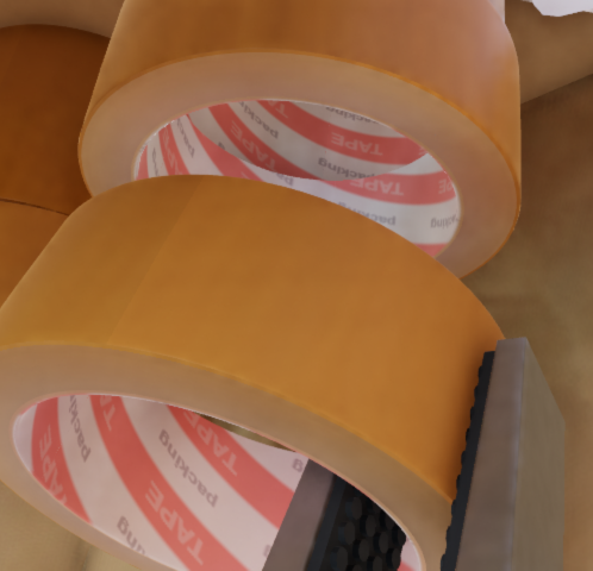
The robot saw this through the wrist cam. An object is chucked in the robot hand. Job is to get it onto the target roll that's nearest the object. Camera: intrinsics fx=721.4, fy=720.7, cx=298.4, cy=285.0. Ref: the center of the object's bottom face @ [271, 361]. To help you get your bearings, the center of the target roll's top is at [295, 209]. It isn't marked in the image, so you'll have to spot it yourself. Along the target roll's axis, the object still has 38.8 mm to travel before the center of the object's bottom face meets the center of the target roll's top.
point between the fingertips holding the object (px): [452, 403]
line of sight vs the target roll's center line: 58 degrees
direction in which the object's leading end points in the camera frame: [0.29, -0.73, 0.62]
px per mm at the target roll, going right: 4.2
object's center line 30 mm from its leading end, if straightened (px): [249, 507]
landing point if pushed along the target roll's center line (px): [295, 206]
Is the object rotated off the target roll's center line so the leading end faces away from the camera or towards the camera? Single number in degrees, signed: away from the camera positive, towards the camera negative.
13
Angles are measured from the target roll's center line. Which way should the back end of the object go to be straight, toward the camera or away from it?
Away from the camera, by 13°.
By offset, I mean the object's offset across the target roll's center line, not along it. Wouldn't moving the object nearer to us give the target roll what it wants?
No
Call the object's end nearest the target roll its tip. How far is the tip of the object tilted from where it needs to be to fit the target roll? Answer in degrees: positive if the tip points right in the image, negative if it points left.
+11°
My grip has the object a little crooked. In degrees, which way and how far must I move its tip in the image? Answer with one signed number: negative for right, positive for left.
11°
